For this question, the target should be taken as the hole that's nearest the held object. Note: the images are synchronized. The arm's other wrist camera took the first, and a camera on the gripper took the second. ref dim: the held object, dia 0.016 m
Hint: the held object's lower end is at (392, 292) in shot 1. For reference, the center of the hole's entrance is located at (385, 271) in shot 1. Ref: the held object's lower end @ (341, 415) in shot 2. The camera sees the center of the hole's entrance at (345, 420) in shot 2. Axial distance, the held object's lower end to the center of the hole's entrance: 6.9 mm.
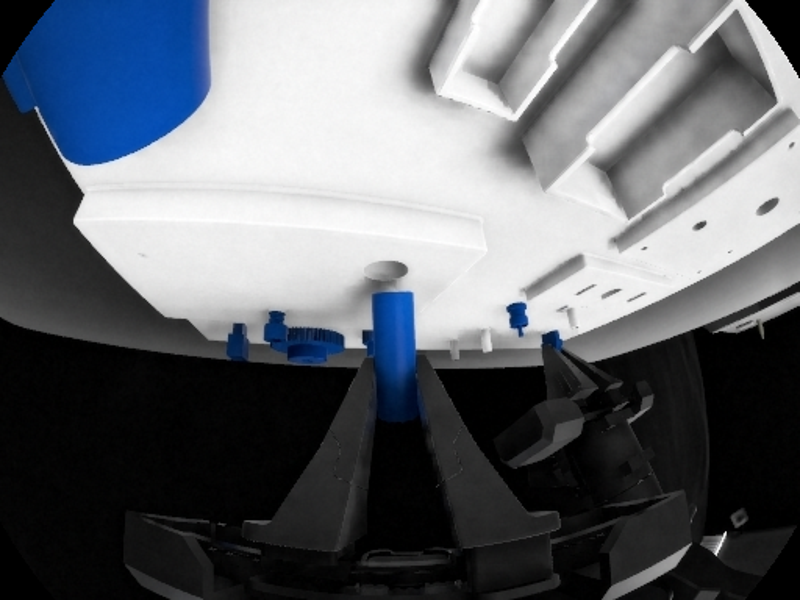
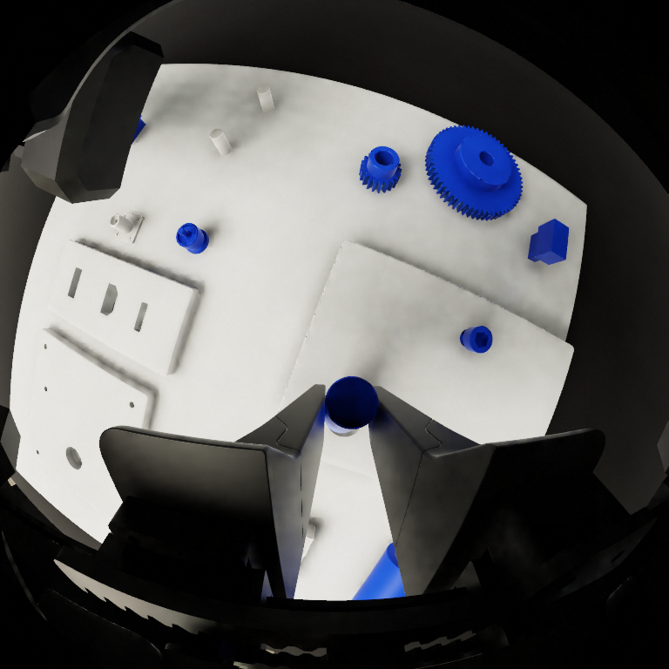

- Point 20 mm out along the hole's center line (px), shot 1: (387, 322)
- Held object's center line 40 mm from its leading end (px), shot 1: (396, 394)
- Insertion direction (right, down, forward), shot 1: [-0.05, -0.93, 0.36]
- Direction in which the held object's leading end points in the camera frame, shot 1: [-0.04, -1.00, 0.00]
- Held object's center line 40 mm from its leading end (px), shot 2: (349, 405)
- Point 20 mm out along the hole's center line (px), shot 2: (347, 434)
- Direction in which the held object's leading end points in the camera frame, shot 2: [-0.04, 0.34, 0.94]
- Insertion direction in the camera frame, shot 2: [-0.01, -0.01, 1.00]
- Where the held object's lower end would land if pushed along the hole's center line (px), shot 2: (341, 411)
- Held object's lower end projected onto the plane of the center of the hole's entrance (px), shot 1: (391, 275)
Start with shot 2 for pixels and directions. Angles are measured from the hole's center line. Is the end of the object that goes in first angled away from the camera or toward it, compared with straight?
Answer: away
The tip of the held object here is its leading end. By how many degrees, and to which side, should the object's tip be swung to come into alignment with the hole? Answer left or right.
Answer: 4.5 degrees, right
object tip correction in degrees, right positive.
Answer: 4.5
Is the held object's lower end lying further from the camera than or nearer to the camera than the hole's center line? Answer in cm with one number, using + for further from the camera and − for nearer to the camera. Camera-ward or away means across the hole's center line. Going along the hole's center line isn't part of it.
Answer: -0.5
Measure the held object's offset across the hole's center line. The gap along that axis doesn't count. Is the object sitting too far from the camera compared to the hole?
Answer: No
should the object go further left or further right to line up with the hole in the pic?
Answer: further right
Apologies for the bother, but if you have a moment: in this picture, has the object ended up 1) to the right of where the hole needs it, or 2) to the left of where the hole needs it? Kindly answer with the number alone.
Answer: 2
